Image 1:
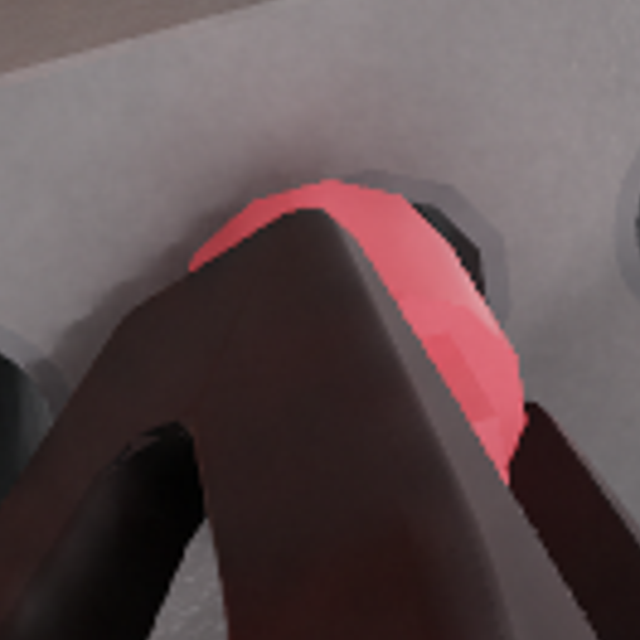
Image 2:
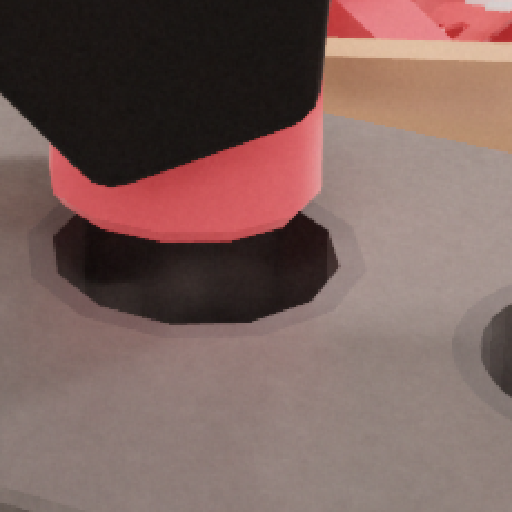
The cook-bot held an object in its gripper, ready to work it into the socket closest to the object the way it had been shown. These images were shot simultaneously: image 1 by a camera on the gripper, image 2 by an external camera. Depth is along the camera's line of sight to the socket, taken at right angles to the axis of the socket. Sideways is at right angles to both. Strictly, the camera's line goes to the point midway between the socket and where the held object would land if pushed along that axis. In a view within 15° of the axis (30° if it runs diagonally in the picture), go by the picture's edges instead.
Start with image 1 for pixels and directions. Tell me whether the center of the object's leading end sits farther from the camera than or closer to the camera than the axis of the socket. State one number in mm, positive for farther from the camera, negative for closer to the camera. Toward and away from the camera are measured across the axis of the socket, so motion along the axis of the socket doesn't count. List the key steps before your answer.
Image 1: leading end at (313, 305), socket at (350, 321)
Image 2: leading end at (183, 192), socket at (194, 251)
Let g be the gap along the axis, d the offset away from image 1's camera, and s the offset to the right in image 1
s ≈ -1.5 mm
In image 1 it looks -1.8 mm out along the axis: 0.63 g + 0.78 d + 0.01 s = -1.8
In image 2 it looks 3.8 mm out along the axis: 0.87 g - 0.48 d - 0.09 s = 3.8
Solving: g = 2.0 mm, d = -3.9 mm
Answer: -3.9
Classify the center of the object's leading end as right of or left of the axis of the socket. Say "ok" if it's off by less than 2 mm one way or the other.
ok
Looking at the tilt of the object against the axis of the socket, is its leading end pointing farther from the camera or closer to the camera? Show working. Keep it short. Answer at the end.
Leading end at (313, 305)
10 mm back along its center line: (356, 396)
If it were straight, that would be at (363, 405)
The difference has a component of 11.4 px closer to the camera
At about 13.8 px/mm, that's 11.4 / 13.8 = 0.8 mm
Its back end leans asin(0.8 / 10) = 5° that way, so its leading end points farther from the camera
Answer: Farther
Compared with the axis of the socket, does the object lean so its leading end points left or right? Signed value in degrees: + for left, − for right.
-1
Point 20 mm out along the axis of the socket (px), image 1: (462, 534)
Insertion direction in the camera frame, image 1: [-0.26, -0.48, 0.84]
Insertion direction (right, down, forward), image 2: [0.01, 0.93, 0.36]
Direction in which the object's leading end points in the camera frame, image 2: [0.00, 0.96, 0.28]
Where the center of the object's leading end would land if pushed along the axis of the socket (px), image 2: (182, 219)
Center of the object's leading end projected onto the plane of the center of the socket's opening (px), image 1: (304, 287)
